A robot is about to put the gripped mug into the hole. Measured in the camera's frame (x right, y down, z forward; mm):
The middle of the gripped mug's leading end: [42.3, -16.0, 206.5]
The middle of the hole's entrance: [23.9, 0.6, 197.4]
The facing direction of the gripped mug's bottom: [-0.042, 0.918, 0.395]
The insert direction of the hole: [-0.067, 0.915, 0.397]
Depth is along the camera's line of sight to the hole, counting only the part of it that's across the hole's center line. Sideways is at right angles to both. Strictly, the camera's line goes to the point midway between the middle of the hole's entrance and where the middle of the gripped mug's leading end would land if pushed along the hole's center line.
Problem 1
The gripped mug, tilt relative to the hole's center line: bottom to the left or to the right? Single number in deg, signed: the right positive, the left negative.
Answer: +1
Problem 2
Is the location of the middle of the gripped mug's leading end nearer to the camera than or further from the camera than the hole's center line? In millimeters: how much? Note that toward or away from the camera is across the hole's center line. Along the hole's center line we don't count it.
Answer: Further, 18.2 mm
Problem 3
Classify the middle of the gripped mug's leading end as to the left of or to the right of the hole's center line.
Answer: Right
